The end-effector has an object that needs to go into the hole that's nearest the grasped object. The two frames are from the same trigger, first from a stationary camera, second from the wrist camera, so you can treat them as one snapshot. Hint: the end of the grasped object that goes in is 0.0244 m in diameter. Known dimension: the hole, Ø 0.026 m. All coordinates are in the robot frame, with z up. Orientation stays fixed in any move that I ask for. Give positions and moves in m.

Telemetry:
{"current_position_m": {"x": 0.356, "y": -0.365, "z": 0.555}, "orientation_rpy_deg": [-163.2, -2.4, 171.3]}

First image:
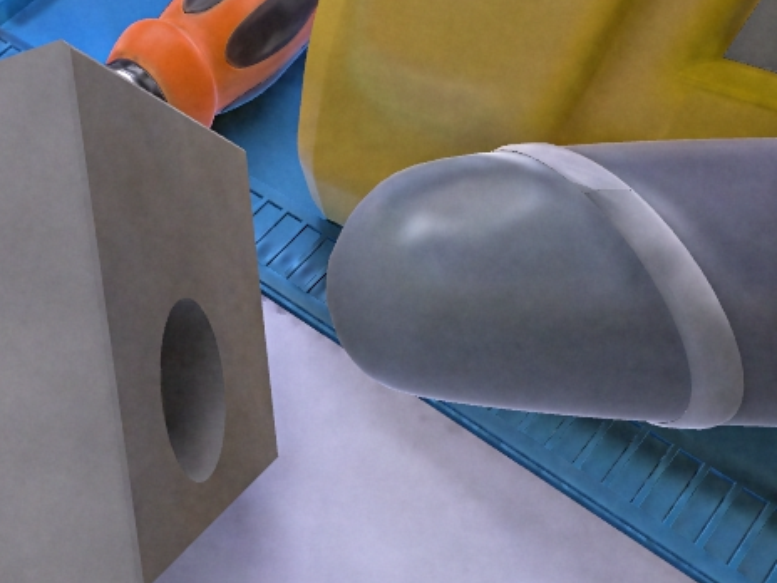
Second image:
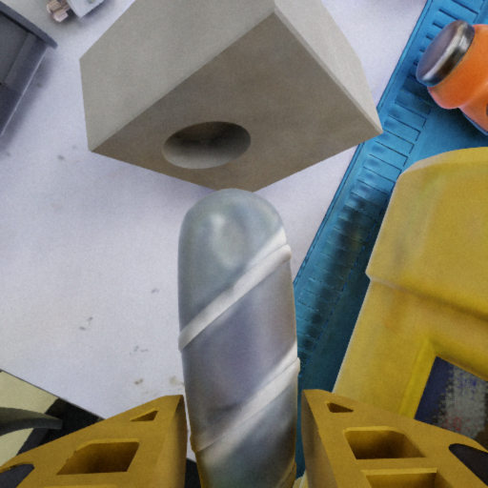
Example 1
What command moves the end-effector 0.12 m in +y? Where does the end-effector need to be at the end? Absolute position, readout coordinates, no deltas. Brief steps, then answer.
Now at {"x": 0.356, "y": -0.365, "z": 0.555}
Move by {"x": 0.000, "y": 0.120, "z": 0.000}
x: 0.356 + 0.000 = 0.356
y: -0.365 + 0.120 = -0.245
z: 0.555 + 0.000 = 0.555
Answer: {"x": 0.356, "y": -0.245, "z": 0.555}
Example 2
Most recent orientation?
[-163.2, -2.4, 171.3]
